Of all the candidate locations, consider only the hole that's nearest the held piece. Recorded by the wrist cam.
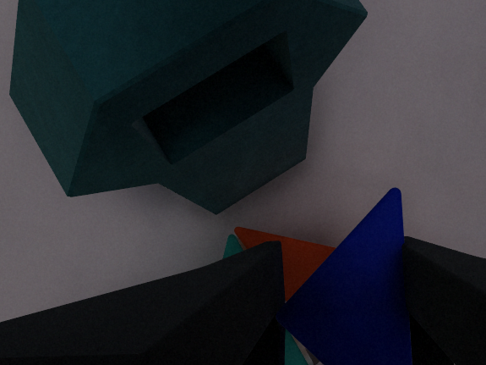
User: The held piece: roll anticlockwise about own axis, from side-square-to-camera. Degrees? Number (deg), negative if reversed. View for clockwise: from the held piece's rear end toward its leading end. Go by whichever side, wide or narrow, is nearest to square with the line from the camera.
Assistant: -4

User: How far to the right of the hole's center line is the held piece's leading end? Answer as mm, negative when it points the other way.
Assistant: 2

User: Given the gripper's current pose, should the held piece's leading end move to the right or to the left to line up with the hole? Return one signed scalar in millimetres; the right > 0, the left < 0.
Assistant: -2

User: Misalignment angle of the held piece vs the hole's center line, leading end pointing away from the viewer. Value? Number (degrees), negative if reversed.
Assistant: 1

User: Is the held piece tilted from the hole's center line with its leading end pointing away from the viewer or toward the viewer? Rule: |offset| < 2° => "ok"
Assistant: ok

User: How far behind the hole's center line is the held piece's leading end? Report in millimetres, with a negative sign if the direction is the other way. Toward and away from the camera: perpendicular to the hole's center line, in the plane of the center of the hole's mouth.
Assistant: 2

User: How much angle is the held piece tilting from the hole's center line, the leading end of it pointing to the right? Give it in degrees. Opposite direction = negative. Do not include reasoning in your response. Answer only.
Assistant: -14

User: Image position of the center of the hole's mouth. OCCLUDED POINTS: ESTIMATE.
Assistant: [222, 104]

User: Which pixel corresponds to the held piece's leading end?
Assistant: [335, 258]

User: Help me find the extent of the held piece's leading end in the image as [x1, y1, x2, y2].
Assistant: [272, 183, 394, 320]

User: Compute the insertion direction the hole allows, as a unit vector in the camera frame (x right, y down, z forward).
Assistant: [-0.54, -0.82, 0.19]

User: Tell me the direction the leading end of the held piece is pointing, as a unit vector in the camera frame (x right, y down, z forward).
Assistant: [-0.73, -0.66, 0.19]

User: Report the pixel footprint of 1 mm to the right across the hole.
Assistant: 5.6

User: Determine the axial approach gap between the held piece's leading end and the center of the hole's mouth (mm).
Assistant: 34 mm

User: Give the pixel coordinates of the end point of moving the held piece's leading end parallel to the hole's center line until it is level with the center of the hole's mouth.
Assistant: [233, 102]

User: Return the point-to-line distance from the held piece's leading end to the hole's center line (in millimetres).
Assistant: 3 mm
